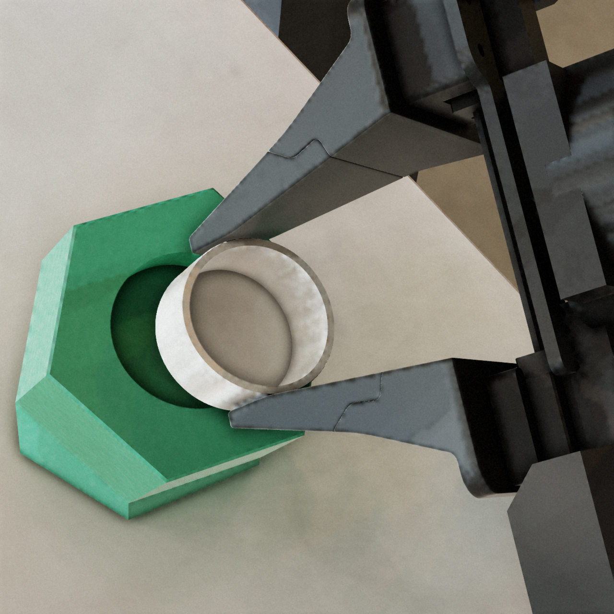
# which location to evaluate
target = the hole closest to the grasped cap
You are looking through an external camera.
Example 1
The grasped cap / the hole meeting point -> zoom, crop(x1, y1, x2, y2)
crop(90, 240, 400, 550)
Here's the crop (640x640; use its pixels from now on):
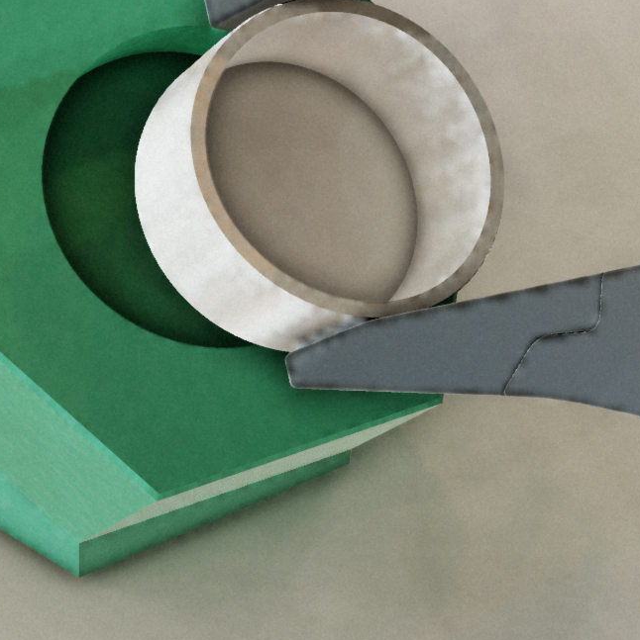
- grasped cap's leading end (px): (278, 204)
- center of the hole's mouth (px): (208, 187)
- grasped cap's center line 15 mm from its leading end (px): (334, 168)
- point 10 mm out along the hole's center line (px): (235, 167)
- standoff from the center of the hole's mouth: 9 mm
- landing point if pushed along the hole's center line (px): (252, 222)
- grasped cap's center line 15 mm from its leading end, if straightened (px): (322, 173)
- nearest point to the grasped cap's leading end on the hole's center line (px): (233, 168)

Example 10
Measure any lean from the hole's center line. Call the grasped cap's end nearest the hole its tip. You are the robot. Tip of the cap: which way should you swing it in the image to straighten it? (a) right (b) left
a

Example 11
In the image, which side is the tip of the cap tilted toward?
Left

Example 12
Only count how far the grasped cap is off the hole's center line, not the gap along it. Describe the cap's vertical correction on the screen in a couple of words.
Move it up

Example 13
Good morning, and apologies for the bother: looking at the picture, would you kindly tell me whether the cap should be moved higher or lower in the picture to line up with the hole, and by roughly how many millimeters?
Higher, by 4 mm

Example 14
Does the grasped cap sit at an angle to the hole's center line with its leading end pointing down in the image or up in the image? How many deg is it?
down, 3 degrees

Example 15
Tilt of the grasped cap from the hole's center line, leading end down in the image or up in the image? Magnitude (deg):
down, 3 degrees
